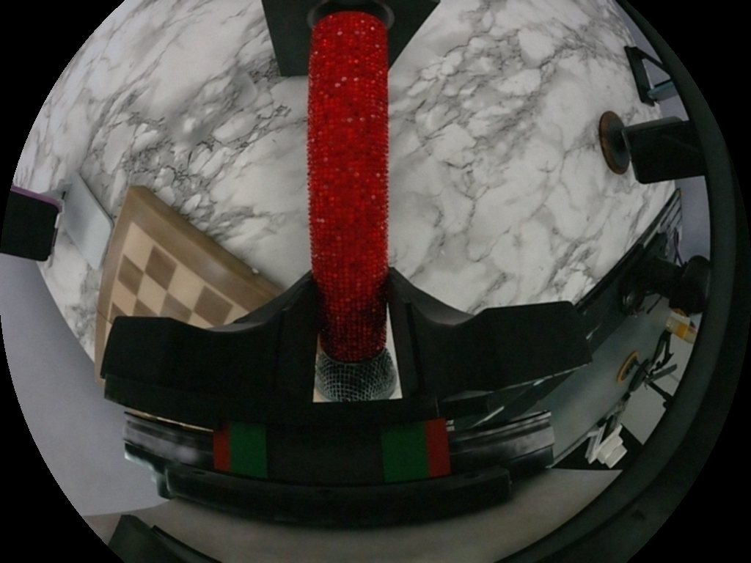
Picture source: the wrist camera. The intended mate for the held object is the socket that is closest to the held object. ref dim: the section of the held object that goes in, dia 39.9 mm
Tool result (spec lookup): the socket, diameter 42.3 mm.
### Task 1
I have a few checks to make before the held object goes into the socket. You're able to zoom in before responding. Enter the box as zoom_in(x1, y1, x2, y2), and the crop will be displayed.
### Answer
zoom_in(130, 0, 530, 400)
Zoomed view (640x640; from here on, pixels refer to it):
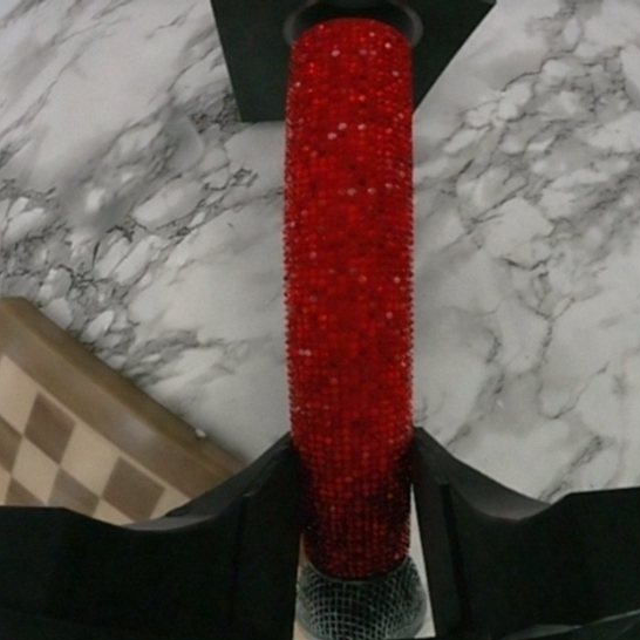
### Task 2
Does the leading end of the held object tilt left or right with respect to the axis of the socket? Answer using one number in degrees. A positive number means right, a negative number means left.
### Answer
0
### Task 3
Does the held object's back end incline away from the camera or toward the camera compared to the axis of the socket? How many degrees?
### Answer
away, 1 deg
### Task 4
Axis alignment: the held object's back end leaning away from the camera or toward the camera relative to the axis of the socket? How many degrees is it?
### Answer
away, 1 deg
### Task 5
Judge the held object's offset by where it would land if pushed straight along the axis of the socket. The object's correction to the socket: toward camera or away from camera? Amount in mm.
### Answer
Away from camera, 2.0 mm.
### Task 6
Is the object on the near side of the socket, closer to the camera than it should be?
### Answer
Yes
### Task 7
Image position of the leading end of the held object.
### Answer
(351, 46)
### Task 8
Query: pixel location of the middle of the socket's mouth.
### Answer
(352, 31)
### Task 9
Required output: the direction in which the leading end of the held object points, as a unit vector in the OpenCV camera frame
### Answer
[0.00, -0.94, -0.34]
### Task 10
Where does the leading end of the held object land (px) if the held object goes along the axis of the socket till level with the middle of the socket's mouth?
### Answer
(352, 28)
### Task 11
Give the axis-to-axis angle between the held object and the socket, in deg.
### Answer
1 deg
